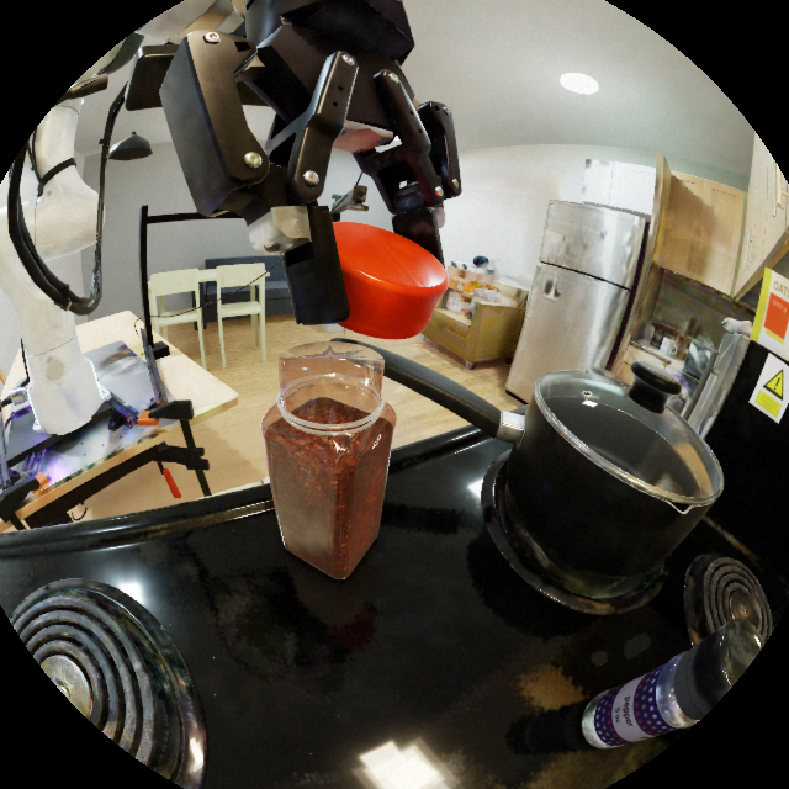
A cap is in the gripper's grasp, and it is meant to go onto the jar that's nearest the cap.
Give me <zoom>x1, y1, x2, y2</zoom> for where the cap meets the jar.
<zoom>230, 180, 510, 460</zoom>
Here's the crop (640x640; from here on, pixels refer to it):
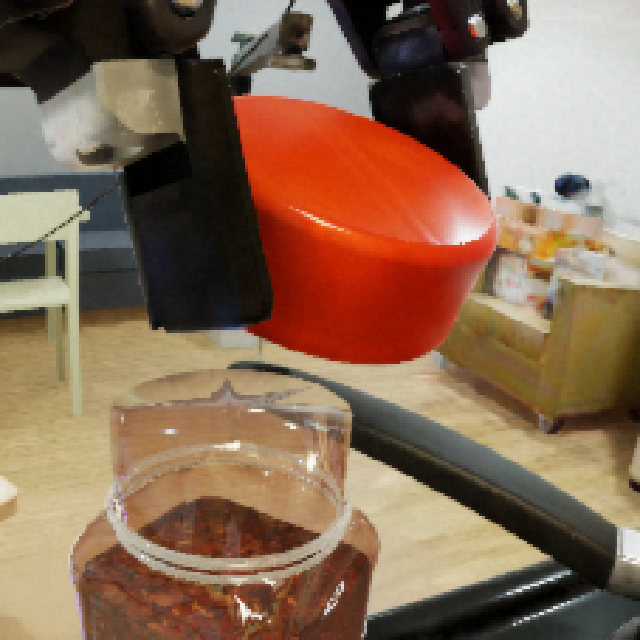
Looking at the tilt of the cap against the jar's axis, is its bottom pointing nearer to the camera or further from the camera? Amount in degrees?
further, 20°
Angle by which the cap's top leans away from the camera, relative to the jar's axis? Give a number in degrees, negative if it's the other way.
-20
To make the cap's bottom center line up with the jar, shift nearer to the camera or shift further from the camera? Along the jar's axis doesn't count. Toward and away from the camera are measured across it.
further
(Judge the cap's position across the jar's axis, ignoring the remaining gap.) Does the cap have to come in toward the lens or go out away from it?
out
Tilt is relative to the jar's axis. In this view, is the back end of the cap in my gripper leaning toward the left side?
No
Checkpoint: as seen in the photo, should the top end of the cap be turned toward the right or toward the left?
left
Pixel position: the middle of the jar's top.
(231, 407)
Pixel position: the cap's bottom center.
(312, 262)
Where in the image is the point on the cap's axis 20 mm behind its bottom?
(351, 168)
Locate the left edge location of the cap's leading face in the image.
(160, 223)
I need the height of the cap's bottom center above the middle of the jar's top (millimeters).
32.4 mm
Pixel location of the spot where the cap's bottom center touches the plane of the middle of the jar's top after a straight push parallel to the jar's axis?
(297, 425)
